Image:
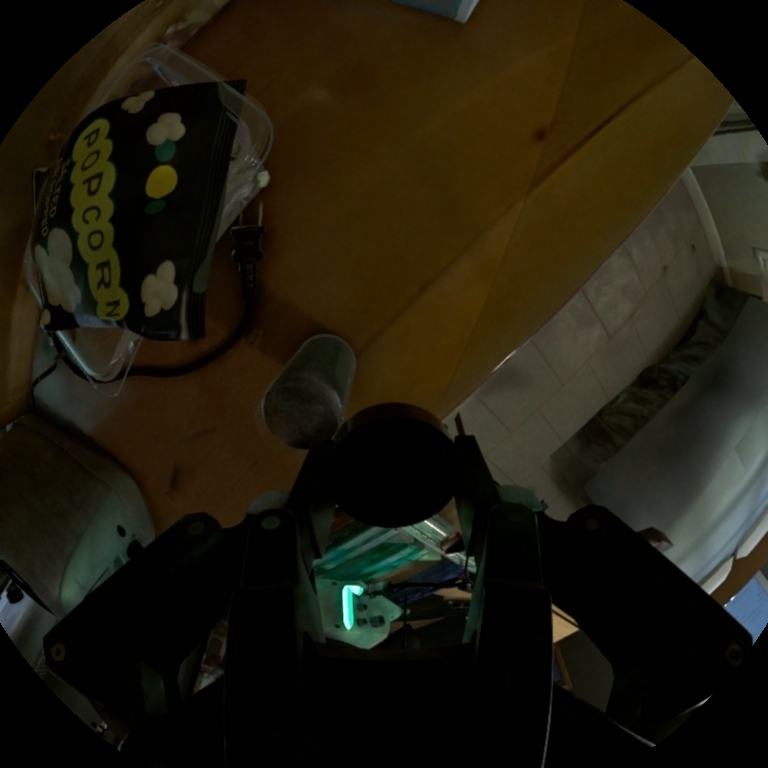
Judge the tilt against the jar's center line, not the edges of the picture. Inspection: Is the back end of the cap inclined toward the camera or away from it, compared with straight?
The back end is inclined 5° toward the camera.

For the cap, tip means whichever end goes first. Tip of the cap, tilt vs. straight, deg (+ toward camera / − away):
-5°

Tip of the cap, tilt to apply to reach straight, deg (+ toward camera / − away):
5°

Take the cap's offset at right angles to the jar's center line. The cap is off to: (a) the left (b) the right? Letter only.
b

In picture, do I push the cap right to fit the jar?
No

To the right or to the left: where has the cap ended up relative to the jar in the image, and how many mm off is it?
To the right, 40 mm

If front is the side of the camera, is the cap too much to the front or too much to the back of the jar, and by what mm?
Too much to the front, 13 mm.
